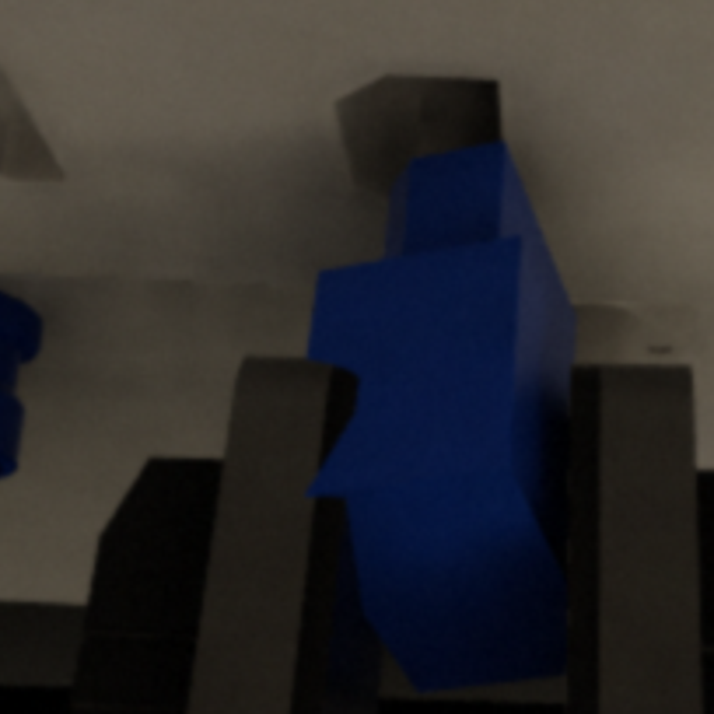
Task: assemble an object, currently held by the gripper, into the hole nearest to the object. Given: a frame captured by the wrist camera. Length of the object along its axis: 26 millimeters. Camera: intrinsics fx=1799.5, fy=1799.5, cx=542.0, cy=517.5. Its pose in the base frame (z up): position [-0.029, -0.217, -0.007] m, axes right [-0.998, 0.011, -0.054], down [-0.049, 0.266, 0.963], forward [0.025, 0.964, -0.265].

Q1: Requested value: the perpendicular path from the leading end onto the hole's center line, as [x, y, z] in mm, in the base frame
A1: [4.1, -1.8, 0.0]
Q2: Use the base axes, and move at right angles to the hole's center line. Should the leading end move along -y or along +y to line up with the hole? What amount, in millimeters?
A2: 1.8 mm -y
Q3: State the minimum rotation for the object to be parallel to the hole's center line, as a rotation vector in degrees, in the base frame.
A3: [-20, 1, 0]
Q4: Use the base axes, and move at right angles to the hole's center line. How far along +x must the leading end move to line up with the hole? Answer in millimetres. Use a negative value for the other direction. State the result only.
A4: 4.1
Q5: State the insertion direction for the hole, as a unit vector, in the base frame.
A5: [0.00, 0.00, -1.00]
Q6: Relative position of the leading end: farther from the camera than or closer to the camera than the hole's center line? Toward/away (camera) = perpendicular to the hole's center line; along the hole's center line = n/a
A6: farther
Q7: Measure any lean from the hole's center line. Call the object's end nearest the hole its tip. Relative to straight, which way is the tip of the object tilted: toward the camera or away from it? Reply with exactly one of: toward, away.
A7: away
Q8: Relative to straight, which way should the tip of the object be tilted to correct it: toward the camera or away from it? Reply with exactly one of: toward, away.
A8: toward
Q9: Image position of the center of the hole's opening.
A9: [423, 151]
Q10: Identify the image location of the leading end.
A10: [482, 244]
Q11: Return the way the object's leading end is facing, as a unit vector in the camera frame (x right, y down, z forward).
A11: [0.03, -0.82, 0.57]
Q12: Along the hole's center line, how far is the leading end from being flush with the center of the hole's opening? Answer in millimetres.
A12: 5.5 mm
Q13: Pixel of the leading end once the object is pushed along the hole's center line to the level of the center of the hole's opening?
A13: [487, 167]
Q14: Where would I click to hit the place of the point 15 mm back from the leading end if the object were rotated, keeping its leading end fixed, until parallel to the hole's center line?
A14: [467, 468]
